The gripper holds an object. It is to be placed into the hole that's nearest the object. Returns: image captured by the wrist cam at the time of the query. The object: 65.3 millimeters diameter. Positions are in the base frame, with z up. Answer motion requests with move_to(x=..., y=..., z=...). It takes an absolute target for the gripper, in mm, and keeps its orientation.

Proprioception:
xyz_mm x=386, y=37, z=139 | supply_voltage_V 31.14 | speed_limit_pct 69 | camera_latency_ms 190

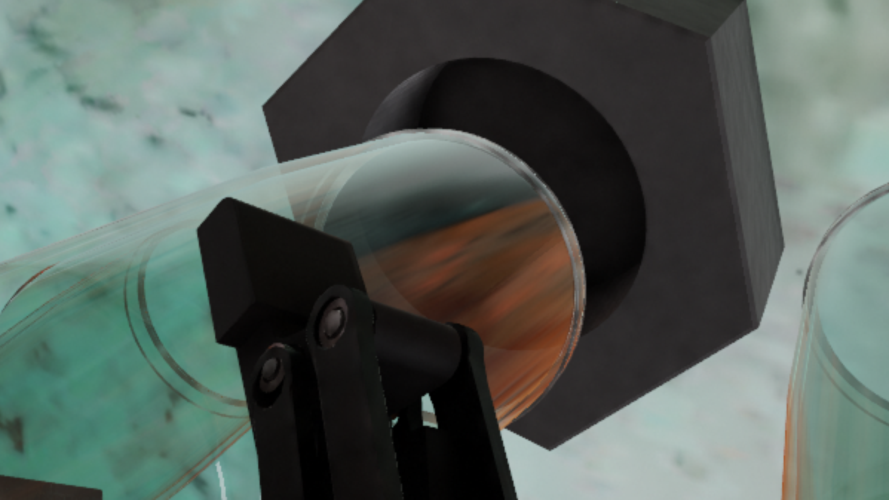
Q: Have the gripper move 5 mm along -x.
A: move_to(x=381, y=37, z=139)
